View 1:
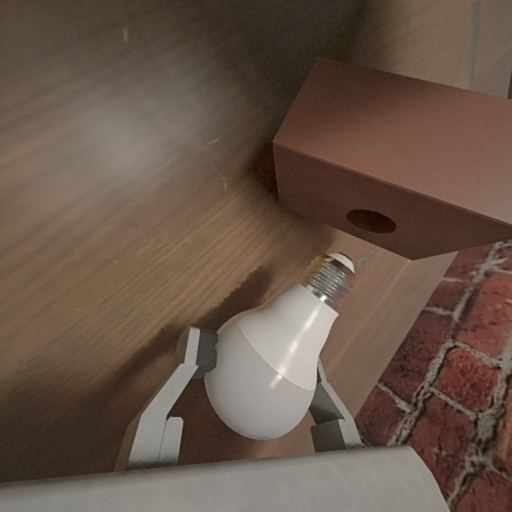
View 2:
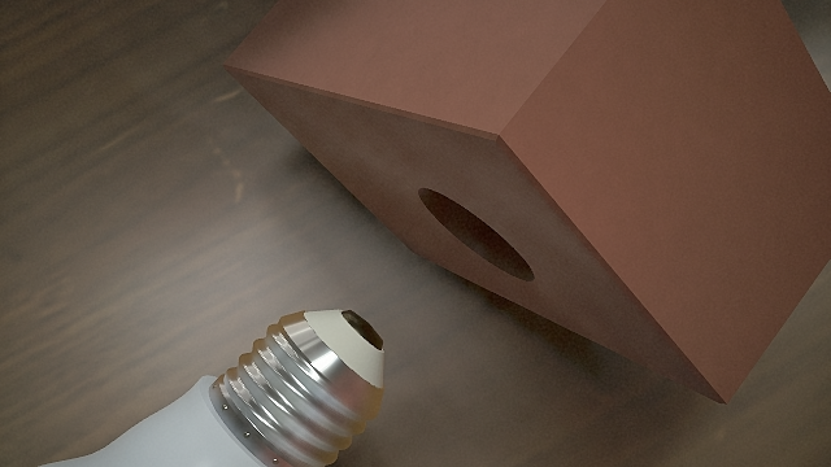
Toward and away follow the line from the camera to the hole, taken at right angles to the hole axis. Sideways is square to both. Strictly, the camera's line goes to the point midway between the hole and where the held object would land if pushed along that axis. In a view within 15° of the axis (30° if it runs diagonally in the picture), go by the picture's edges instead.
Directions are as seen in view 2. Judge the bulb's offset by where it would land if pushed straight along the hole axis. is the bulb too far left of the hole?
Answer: yes
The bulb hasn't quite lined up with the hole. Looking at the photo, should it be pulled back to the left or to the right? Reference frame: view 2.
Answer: It should be pulled back to the right.
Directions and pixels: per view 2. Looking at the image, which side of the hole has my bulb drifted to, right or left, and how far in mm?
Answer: Left, 5 mm
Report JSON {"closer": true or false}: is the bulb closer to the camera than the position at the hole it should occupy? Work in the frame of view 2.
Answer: {"closer": false}
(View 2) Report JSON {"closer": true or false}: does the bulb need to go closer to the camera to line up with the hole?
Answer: {"closer": true}
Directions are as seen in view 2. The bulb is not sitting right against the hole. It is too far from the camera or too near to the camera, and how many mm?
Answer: Too far from the camera, by 2 mm.
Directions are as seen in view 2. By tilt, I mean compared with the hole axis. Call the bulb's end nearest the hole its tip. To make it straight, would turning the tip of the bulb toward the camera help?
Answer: No
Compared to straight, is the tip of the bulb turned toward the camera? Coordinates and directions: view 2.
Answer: Yes
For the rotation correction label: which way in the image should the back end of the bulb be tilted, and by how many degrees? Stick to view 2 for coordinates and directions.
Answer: Right, 5°
